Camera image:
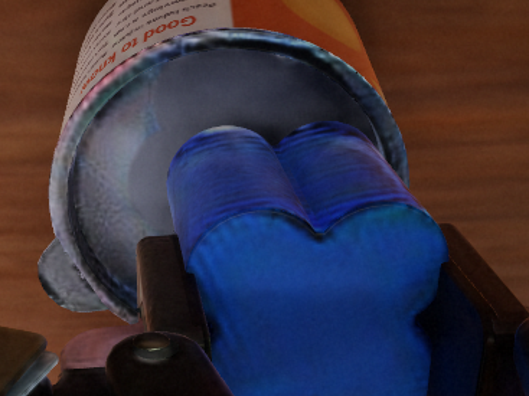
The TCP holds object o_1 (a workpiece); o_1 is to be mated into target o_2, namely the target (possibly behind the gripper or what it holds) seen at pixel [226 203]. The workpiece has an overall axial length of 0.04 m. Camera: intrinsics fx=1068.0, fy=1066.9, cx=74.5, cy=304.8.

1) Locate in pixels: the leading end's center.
(270, 223)
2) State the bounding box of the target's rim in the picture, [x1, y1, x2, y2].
[68, 51, 389, 334]
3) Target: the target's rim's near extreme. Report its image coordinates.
(207, 50)
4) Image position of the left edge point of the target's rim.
(69, 222)
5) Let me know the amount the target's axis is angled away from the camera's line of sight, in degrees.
28
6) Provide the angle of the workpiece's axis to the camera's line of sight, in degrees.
24
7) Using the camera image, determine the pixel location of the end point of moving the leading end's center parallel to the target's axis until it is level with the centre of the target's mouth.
(268, 210)
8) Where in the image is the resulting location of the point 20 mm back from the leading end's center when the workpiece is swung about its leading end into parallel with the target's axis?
(279, 282)
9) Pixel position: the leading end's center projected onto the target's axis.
(227, 216)
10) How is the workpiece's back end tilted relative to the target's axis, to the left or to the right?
right
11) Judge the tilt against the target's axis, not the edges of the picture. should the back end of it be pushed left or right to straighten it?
left
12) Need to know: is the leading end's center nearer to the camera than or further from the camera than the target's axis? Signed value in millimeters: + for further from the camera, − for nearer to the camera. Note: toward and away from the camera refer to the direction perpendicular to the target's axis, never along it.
2
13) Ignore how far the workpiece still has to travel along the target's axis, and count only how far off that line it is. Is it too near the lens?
No
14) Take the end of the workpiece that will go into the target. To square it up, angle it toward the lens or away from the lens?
Toward the lens
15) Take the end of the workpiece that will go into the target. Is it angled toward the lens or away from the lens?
Away from the lens
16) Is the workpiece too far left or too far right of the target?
right
